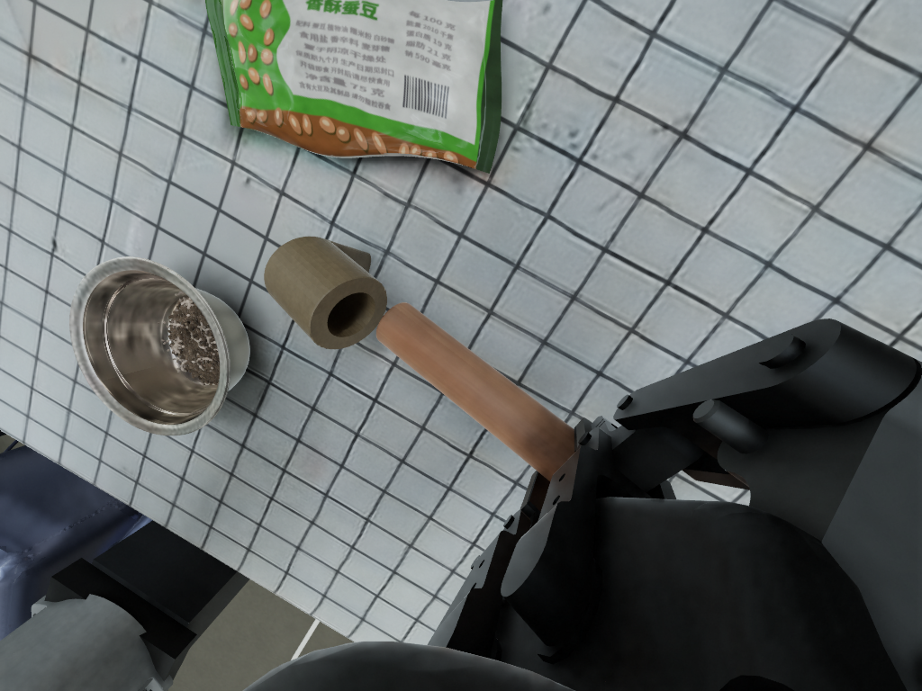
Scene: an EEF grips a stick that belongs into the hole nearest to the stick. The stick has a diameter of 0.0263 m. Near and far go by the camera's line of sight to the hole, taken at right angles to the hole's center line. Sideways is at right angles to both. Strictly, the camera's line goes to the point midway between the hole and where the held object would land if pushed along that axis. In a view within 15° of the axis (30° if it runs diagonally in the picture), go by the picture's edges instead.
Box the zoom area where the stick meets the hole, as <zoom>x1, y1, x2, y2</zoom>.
<zoom>250, 240, 500, 490</zoom>
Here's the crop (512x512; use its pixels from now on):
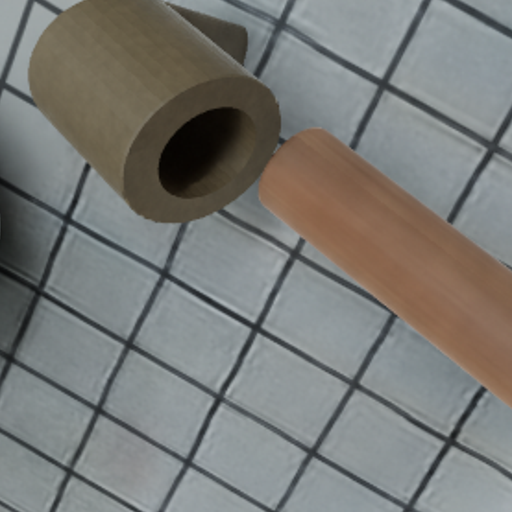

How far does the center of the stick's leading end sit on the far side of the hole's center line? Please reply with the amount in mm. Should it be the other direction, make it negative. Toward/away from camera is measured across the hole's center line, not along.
+4

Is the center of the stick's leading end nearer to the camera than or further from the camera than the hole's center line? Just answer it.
Further

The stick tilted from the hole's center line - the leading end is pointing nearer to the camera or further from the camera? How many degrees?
Nearer, 8 degrees

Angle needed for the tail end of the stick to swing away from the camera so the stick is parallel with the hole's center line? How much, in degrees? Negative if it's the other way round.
-8

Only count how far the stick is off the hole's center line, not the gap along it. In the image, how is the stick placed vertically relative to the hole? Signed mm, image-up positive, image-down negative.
+12 mm
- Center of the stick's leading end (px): (291, 164)
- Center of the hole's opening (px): (210, 154)
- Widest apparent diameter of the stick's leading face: 97 px
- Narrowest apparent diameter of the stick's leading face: 43 px
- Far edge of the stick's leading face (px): (304, 179)
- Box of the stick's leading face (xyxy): [254, 124, 325, 203]
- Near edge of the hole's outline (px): (178, 128)
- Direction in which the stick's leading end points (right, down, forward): [-0.78, -0.60, 0.19]
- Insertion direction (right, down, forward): [-0.73, -0.60, 0.33]
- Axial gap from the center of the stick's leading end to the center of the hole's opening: 18 mm
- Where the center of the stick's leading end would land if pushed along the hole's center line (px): (250, 128)
